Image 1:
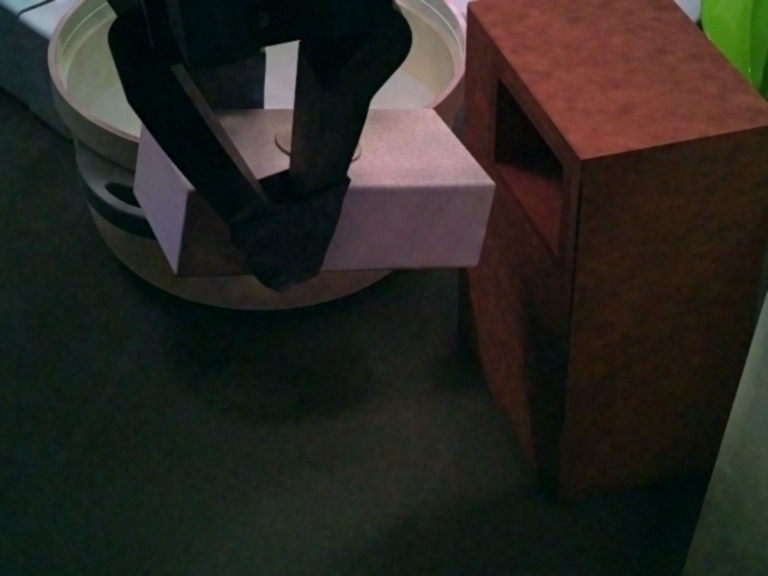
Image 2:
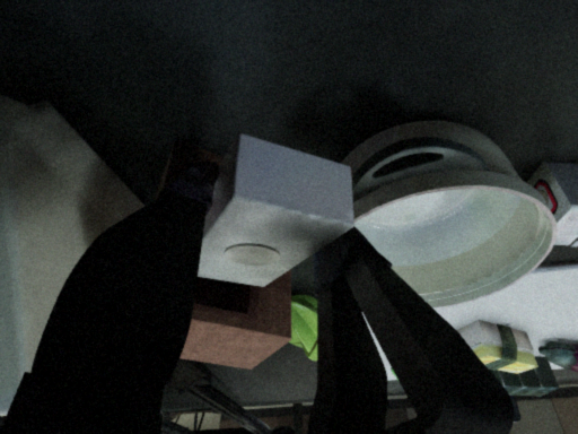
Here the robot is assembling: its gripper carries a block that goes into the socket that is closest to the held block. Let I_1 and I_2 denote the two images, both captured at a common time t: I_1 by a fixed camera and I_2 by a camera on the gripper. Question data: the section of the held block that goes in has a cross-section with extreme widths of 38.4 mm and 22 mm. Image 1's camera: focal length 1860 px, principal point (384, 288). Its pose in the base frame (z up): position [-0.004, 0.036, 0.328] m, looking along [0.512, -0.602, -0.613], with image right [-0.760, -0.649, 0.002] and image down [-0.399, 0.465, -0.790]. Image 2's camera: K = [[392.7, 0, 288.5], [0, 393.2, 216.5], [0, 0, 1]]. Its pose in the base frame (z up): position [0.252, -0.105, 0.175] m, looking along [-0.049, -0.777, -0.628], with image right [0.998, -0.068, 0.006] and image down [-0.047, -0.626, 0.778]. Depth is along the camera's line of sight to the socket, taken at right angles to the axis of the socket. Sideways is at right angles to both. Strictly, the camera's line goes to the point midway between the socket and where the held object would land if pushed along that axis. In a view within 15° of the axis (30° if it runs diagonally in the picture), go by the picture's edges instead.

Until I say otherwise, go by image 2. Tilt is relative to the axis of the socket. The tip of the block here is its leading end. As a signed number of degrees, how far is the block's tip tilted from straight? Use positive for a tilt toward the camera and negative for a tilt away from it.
-12°

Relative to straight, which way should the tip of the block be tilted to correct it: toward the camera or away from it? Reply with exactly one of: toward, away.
toward

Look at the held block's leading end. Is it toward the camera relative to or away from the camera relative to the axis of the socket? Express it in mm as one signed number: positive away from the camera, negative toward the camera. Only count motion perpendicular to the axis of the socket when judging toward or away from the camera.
4

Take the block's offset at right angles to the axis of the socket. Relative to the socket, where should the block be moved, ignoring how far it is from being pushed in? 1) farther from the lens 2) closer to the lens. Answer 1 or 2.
2

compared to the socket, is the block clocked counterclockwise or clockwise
counterclockwise

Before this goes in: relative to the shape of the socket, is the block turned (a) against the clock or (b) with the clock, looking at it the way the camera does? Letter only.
a

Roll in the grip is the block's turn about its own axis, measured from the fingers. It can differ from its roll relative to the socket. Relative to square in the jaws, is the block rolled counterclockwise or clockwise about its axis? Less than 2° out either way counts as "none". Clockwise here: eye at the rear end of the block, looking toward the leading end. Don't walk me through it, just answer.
counterclockwise
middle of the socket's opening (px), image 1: (527, 164)
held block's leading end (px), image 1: (456, 186)
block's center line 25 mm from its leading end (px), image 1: (356, 188)
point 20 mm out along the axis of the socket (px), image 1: (446, 178)
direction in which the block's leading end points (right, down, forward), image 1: [0.92, -0.04, 0.39]
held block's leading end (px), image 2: (225, 256)
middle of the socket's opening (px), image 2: (208, 280)
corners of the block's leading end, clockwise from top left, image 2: (184, 225), (266, 241), (264, 287), (177, 274)
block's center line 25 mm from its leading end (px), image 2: (244, 236)
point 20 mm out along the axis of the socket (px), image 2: (224, 259)
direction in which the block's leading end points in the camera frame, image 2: [-0.43, 0.39, 0.81]
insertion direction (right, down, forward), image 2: [-0.46, 0.56, 0.69]
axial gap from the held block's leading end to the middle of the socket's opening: 17 mm
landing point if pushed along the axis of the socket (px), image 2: (212, 274)
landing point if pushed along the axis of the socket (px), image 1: (524, 173)
